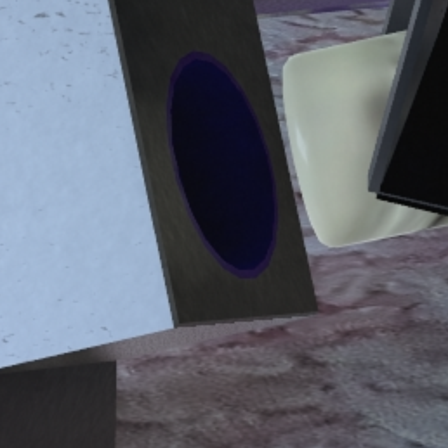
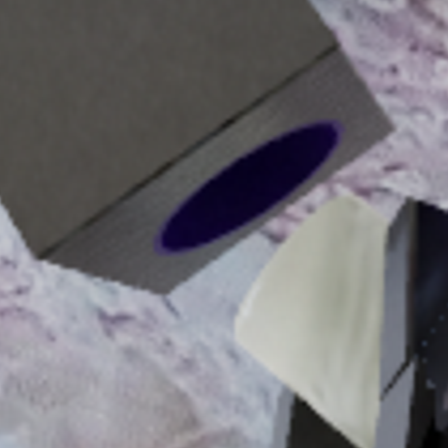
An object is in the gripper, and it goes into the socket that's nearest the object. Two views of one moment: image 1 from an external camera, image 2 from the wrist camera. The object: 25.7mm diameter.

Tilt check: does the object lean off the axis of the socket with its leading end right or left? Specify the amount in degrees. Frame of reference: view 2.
Left, 16.1°

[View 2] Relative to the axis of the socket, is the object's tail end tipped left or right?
Right

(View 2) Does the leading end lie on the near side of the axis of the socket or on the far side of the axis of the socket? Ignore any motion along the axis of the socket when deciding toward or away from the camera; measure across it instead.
Far side

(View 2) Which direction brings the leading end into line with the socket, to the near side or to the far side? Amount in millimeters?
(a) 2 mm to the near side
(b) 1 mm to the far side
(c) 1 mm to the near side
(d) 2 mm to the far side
a
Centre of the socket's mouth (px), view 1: (224, 164)
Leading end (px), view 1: (301, 154)
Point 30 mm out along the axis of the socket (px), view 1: (431, 109)
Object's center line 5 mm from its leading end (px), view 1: (339, 146)
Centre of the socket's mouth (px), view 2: (251, 188)
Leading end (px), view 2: (291, 262)
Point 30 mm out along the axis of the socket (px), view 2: (370, 368)
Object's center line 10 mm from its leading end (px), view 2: (346, 307)
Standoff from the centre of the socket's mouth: 12 mm
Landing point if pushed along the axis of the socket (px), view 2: (247, 194)
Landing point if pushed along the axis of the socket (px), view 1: (223, 174)

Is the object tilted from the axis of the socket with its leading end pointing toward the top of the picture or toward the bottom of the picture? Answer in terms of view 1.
Up
